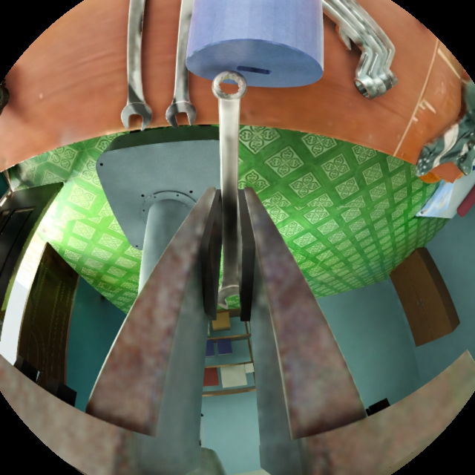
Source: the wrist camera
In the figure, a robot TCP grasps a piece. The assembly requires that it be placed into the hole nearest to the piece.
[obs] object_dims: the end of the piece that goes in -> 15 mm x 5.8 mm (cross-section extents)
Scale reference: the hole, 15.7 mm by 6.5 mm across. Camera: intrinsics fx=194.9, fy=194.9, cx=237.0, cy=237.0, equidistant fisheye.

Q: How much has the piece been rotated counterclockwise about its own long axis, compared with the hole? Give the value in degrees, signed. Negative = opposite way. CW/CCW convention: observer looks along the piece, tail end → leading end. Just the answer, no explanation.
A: 2

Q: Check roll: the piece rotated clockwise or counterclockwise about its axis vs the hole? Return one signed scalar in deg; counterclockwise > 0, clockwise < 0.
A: 2

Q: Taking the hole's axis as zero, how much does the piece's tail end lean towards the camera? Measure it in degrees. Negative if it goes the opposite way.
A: 1

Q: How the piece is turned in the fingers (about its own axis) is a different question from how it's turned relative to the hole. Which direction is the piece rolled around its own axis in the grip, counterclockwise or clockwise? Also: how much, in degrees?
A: 7° clockwise

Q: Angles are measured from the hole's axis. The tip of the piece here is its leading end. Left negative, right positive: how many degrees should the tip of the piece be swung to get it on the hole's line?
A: 4°

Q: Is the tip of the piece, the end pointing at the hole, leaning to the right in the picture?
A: No

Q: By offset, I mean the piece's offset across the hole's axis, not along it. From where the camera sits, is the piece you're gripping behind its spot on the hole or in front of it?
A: In front

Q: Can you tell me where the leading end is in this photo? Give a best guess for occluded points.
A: [229, 71]

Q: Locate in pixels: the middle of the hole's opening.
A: [254, 70]

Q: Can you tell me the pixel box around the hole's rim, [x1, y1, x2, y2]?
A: [235, 65, 273, 74]

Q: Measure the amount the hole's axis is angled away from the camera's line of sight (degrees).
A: 69

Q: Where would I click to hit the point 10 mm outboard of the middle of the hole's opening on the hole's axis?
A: [252, 89]

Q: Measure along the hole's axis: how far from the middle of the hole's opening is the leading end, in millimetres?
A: 3 mm

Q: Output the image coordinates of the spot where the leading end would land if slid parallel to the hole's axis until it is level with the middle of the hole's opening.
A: [229, 65]

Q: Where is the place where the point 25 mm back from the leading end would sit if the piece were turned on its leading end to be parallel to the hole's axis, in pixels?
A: [225, 123]

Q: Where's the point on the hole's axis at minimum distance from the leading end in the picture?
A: [253, 75]

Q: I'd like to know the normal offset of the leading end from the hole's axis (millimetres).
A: 11
